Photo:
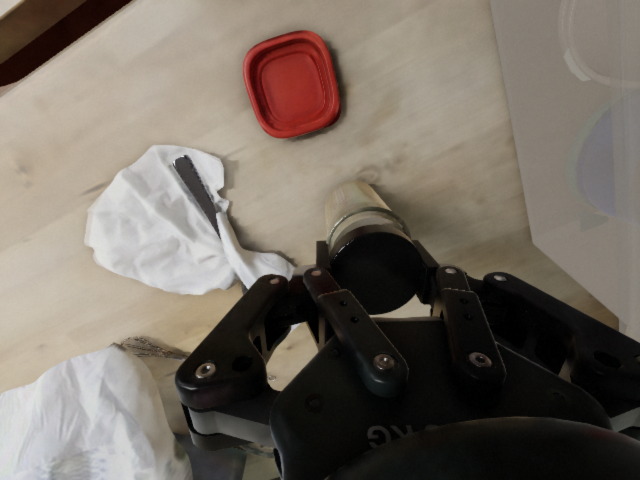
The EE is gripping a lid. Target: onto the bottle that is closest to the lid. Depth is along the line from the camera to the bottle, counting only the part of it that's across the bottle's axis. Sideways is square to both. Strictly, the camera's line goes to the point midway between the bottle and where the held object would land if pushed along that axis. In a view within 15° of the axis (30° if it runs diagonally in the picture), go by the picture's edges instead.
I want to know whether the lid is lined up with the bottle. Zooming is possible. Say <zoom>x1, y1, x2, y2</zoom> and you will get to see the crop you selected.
<zoom>280, 180, 450, 350</zoom>
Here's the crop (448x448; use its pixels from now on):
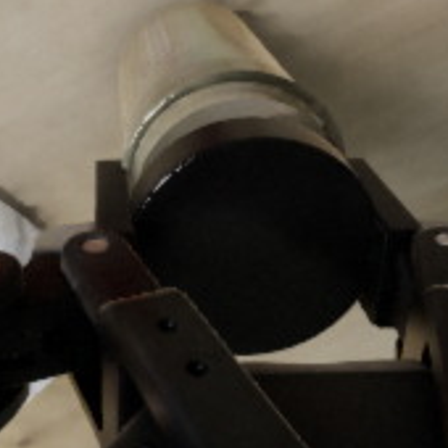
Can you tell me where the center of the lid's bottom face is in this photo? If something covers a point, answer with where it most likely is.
[242, 227]
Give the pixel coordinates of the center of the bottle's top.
[241, 199]
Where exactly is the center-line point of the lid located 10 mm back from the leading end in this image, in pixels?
[251, 252]
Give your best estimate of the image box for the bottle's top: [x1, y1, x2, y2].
[135, 98, 346, 288]
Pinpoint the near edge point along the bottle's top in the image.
[204, 106]
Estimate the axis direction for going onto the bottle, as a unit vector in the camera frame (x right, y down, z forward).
[-0.01, -0.39, 0.92]
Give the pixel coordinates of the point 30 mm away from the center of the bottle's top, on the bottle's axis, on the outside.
[272, 275]
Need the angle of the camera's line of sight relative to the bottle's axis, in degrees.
28.3°
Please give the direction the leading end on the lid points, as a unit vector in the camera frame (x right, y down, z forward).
[-0.01, -0.40, 0.92]
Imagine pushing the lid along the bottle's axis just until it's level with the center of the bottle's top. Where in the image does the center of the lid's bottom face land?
[239, 219]
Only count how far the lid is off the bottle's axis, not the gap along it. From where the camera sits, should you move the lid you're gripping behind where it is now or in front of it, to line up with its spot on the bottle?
In front
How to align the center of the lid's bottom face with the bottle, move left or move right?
Right
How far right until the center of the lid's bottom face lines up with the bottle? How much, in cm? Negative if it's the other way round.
0.18
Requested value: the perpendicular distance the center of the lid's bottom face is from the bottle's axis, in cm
0.49 cm
